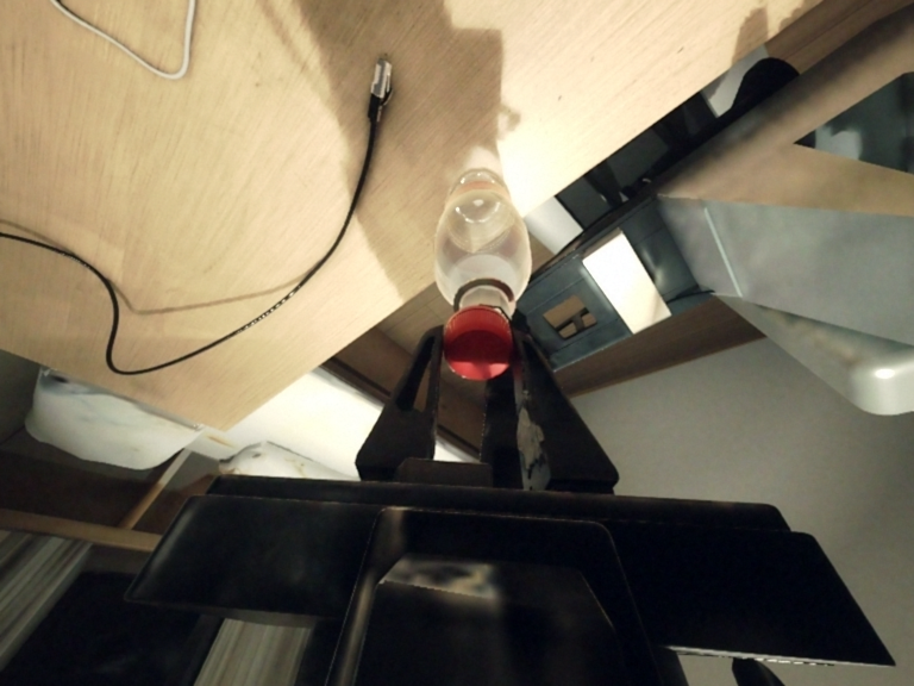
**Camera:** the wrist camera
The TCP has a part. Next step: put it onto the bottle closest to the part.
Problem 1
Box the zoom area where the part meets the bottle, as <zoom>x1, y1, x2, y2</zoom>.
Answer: <zoom>440, 270, 560, 390</zoom>
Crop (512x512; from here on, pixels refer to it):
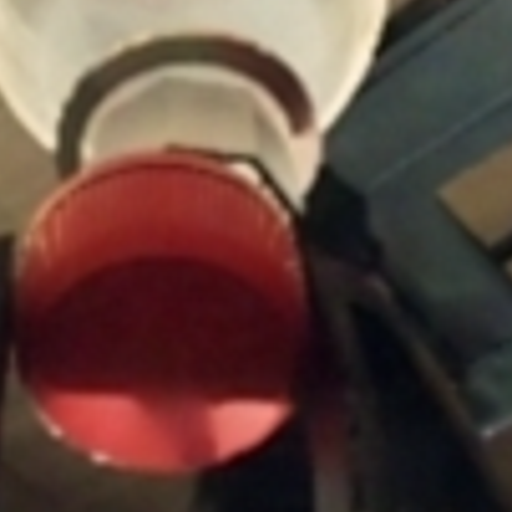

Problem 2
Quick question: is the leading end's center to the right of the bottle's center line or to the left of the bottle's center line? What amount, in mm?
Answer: 3.7 mm left

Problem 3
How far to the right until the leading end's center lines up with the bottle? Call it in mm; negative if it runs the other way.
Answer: +3.7

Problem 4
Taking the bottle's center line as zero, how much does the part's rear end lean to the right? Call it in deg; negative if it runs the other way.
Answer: 0

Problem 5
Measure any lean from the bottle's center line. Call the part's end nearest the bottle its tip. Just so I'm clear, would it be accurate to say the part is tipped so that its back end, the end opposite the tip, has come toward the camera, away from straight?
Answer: Yes

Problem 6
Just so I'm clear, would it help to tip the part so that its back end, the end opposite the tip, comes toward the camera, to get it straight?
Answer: No

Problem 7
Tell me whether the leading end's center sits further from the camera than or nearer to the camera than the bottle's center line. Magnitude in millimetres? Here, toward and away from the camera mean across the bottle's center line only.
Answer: 0.4 mm further
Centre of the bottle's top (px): (190, 234)
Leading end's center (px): (158, 276)
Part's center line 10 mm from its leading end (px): (160, 327)
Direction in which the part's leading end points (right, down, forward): [0.05, -0.56, 0.83]
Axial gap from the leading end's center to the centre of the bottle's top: 6.6 mm
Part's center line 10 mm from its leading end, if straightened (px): (160, 340)
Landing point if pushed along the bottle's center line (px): (157, 238)
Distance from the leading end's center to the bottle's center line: 3.8 mm
